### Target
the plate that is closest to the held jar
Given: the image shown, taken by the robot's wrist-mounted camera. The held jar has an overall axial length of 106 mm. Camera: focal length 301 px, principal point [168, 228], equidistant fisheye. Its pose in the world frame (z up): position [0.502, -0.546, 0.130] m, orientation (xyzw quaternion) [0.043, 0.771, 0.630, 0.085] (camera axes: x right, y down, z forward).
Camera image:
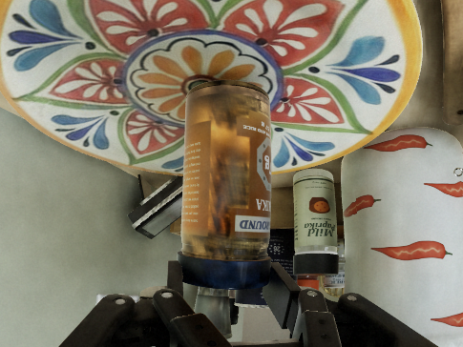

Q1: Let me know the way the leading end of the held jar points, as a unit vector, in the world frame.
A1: [-0.01, -0.22, -0.97]
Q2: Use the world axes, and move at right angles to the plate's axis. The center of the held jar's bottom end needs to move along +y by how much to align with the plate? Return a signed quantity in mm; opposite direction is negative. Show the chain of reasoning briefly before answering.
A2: Move right ≈ -15.5 mm, along [-1.00, 0.05, 0.00]
Move to the far side ≈ 8.3 mm, along [0.05, 1.00, 0.00]
y: -15.5 × 0.05 + 8.3 × 1.0 = 7.5 mm
=> 7.5
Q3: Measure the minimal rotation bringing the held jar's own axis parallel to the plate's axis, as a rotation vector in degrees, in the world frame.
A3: [13, -1, 0]
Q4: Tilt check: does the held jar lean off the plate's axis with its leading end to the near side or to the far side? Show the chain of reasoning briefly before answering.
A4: If it were straight, the held jar would be seen about 53° from end-on
It's seen about 66° from end-on
Its rear end leans 66 - 53 = 13° to the far side, so its leading end points to the near side
=> Near side
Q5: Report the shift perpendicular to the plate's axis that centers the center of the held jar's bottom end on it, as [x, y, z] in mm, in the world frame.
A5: [15.8, 7.6, 0.0]
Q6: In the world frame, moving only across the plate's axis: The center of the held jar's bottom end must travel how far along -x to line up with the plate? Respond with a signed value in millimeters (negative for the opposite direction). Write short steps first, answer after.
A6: Move right ≈ -15.5 mm, along [-1.00, 0.05, 0.00]
Move to the far side ≈ 8.3 mm, along [0.05, 1.00, 0.00]
x: -15.5 × -1.0 + 8.3 × 0.05 = 15.9 mm
=> -15.9
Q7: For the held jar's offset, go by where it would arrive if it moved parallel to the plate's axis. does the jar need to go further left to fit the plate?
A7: yes
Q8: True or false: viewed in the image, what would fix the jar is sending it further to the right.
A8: False
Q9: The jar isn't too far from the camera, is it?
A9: No, it isn't.
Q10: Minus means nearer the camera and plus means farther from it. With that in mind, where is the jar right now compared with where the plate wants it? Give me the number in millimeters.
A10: -8.3 mm
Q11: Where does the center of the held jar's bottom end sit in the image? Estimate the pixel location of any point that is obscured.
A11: [228, 97]
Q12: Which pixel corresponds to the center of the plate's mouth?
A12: [202, 96]
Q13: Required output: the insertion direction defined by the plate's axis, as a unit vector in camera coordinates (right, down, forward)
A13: [0.08, -0.98, 0.19]
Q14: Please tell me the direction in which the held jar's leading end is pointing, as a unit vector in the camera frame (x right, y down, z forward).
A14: [0.05, -1.00, -0.03]
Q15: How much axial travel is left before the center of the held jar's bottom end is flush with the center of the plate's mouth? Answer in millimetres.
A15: 5.9 mm
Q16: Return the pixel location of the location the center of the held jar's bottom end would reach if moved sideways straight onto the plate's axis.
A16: [202, 104]
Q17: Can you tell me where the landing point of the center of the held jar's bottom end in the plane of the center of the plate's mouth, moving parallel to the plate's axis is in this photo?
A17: [227, 89]
